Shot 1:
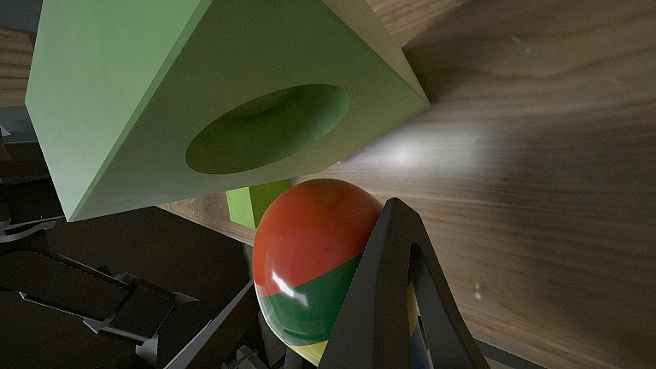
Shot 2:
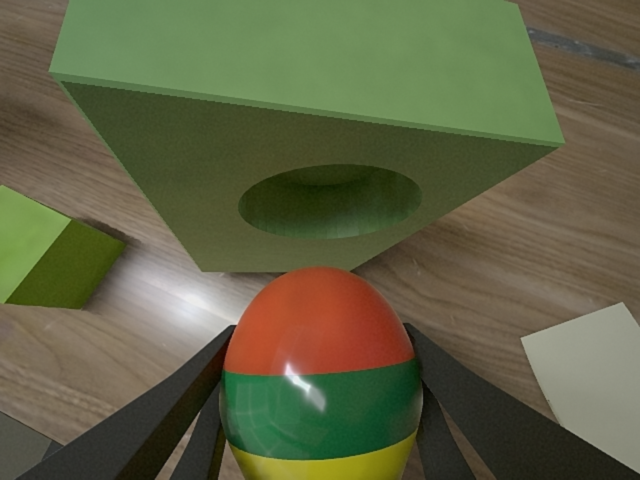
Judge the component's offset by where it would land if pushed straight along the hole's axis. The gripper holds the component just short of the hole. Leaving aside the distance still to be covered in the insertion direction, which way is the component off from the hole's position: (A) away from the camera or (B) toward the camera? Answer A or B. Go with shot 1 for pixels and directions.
A
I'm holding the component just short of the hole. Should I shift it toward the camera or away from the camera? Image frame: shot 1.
I should shift it toward the camera.
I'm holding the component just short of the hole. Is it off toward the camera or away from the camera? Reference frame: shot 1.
It's off away from the camera.
